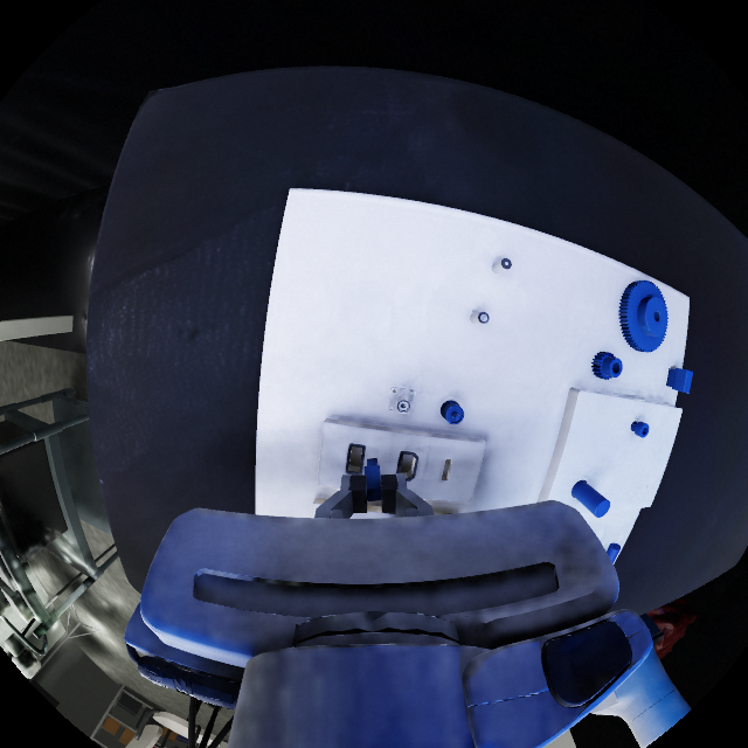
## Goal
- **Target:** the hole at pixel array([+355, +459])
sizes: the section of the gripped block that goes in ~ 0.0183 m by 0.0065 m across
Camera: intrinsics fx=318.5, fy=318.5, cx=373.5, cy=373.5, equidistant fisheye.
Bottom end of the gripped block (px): (374, 469)
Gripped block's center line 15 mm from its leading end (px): (374, 483)
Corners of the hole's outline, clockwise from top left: (351, 446), (362, 447), (359, 472), (348, 471)
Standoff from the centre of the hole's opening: 13 mm
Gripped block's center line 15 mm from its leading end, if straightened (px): (373, 480)
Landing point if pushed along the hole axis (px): (374, 461)

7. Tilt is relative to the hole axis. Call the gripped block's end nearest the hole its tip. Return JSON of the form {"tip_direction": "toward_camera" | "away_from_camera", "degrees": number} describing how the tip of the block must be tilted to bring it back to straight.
{"tip_direction": "away_from_camera", "degrees": 9}

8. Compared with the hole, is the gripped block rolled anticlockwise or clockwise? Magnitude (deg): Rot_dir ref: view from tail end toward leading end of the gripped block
Anticlockwise, 16 degrees

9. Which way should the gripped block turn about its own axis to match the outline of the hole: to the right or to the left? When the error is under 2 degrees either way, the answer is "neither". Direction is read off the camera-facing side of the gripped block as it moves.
Right

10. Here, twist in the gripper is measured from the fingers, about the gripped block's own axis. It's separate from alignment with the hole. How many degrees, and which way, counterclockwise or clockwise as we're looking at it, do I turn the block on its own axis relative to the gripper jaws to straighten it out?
7 degrees clockwise

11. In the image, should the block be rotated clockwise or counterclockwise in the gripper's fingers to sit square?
clockwise

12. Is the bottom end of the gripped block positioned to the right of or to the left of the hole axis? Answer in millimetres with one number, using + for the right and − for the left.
+13

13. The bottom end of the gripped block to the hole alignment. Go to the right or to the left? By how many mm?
Left, 13 mm
